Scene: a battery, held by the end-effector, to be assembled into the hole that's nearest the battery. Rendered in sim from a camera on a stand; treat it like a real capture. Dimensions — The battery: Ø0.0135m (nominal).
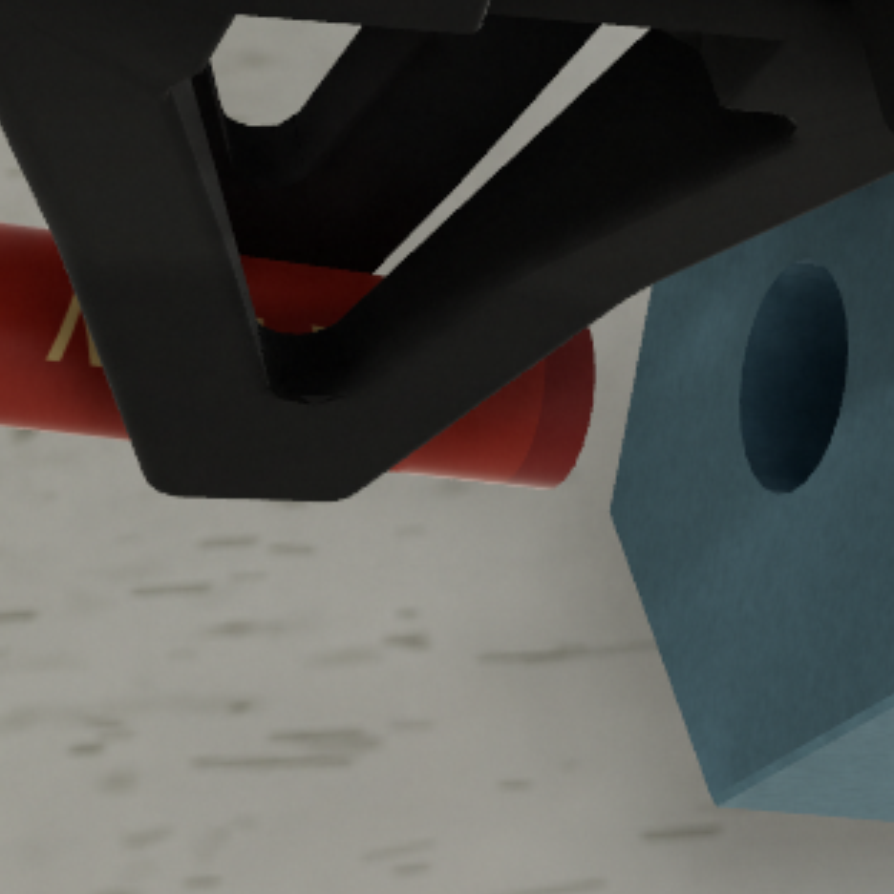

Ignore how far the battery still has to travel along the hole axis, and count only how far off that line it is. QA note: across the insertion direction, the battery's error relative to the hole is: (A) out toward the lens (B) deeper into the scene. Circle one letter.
B

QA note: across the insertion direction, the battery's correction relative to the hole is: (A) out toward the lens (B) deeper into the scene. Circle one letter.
A

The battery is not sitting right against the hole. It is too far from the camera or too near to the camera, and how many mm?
Too far from the camera, by 2.0 mm.

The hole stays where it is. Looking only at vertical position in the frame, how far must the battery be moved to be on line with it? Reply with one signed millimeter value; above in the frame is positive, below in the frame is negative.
+3.8 mm

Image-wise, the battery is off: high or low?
Low
